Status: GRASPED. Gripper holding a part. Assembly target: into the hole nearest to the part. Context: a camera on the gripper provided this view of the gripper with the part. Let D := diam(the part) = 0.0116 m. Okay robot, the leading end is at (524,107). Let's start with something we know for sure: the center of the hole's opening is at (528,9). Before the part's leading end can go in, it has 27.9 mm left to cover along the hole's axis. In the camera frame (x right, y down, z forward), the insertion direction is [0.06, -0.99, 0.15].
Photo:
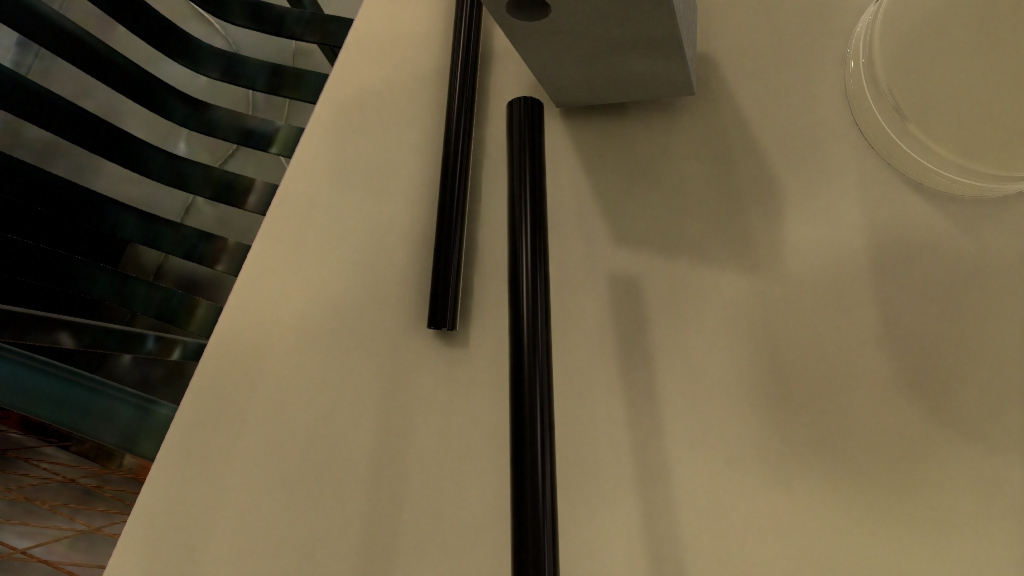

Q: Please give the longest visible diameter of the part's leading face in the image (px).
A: 38

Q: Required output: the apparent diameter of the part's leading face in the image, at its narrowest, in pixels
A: 23

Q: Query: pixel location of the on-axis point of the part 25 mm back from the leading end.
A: (526,181)

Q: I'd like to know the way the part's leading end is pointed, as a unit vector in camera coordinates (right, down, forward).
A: [-0.01, -0.94, 0.35]

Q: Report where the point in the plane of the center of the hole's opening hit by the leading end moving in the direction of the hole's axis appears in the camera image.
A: (530,20)

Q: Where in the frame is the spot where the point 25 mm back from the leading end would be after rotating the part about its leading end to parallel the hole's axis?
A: (519,188)

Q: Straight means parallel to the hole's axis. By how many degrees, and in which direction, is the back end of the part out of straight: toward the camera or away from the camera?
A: 12°, toward the camera

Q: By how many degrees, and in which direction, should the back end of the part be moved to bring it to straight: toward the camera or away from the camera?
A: 12°, away from the camera

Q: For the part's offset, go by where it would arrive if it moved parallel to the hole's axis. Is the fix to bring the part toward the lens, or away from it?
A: Toward the lens, 6.4 mm.

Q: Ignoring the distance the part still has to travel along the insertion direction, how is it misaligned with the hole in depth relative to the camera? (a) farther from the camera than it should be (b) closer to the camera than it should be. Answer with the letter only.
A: a

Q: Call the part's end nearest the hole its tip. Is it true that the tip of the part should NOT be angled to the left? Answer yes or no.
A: yes
